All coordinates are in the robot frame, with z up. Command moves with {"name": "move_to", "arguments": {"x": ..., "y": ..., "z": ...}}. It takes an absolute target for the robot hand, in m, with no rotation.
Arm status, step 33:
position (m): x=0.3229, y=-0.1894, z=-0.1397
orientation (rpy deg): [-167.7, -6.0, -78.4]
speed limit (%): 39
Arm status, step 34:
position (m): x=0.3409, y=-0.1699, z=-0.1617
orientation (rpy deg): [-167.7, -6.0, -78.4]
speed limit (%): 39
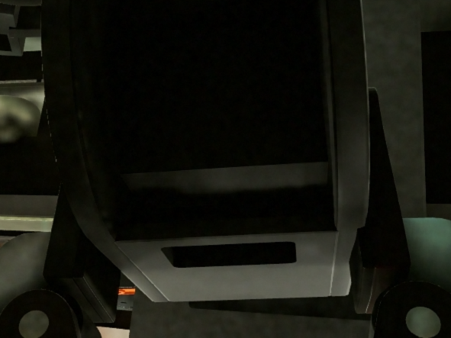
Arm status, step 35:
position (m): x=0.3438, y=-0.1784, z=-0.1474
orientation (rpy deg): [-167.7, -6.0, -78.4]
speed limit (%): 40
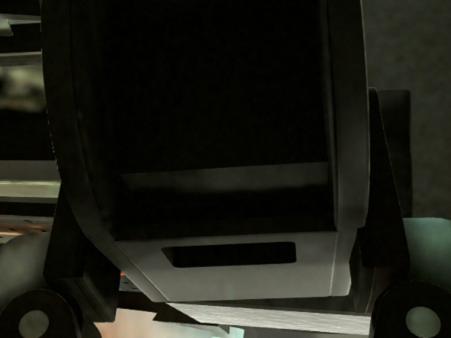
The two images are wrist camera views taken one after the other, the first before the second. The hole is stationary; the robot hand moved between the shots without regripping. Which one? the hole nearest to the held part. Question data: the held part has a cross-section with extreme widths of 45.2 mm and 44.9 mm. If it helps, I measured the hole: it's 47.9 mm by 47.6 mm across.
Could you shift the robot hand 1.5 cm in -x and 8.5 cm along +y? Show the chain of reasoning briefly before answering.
Now at x=0.3438, y=-0.1784, z=-0.1474
Move by x=-0.0150, y=0.0850, z=0.0000
x: 0.3438 - 0.0150 = 0.3288
y: -0.1784 + 0.0850 = -0.0934
z: -0.1474 + 0.0000 = -0.1474
So: {"name": "move_to", "arguments": {"x": 0.3288, "y": -0.0934, "z": -0.1474}}
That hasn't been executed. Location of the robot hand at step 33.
x=0.3229, y=-0.1894, z=-0.1397
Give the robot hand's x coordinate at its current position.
0.3438
